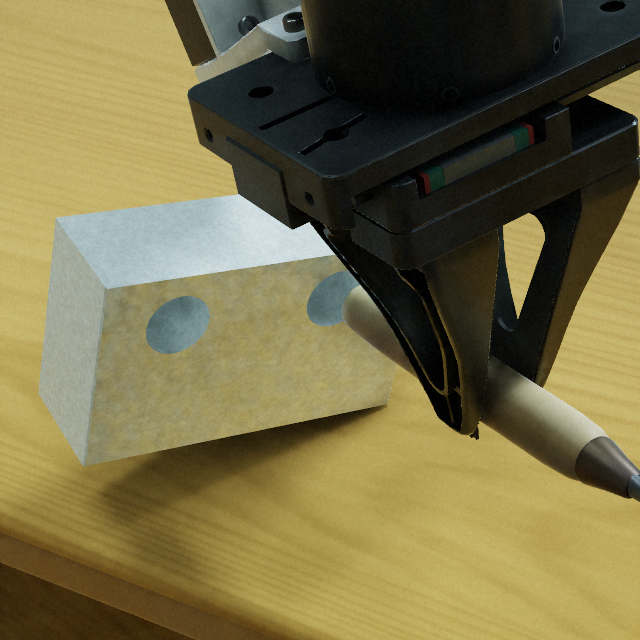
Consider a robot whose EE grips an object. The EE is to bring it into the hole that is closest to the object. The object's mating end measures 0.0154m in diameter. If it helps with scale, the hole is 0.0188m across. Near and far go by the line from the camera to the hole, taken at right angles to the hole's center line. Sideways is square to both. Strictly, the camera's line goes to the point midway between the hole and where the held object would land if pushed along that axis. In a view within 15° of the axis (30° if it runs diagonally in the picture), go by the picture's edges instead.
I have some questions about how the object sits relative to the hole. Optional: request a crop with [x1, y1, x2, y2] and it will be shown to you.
[270, 230, 400, 360]
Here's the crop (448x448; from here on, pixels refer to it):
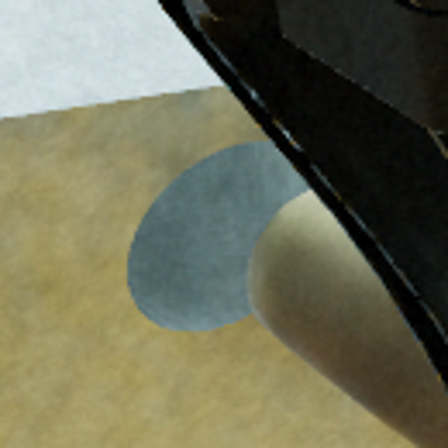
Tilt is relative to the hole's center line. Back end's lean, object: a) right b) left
a
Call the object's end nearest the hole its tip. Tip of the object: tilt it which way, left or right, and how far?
10° to the right
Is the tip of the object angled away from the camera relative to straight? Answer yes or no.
yes
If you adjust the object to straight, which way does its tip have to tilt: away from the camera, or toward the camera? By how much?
Toward the camera, 7 degrees
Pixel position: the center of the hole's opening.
[227, 237]
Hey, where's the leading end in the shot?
[302, 254]
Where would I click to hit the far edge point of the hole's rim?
[278, 294]
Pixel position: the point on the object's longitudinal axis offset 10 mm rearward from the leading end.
[371, 300]
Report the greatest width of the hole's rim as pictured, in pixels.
228
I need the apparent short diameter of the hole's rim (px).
154
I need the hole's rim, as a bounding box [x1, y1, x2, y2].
[126, 141, 326, 331]
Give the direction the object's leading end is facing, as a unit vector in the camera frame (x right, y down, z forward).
[-0.54, -0.38, 0.75]
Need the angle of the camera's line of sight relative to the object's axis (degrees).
42
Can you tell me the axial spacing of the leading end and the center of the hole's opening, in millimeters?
5
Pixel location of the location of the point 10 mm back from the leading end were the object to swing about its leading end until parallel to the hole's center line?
[363, 323]
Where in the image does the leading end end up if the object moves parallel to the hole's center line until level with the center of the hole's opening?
[271, 219]
